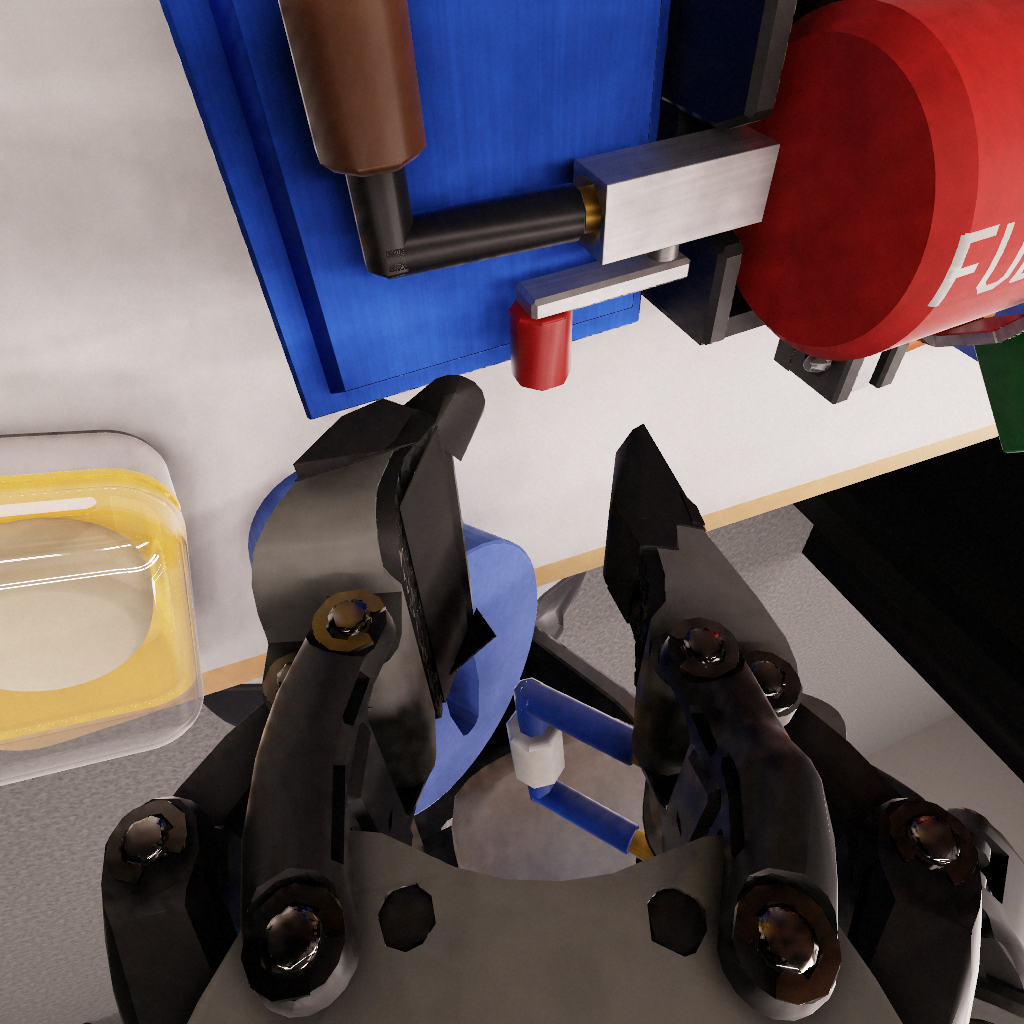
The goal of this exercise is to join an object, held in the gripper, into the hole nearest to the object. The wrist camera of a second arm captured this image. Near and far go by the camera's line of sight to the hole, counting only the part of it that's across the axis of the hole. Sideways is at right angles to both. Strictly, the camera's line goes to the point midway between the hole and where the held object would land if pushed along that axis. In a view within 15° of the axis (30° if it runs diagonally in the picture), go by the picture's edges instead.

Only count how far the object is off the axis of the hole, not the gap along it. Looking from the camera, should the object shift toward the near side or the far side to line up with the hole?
Far side
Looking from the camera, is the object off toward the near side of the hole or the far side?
Near side
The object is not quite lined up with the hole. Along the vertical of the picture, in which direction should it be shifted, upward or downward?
Upward
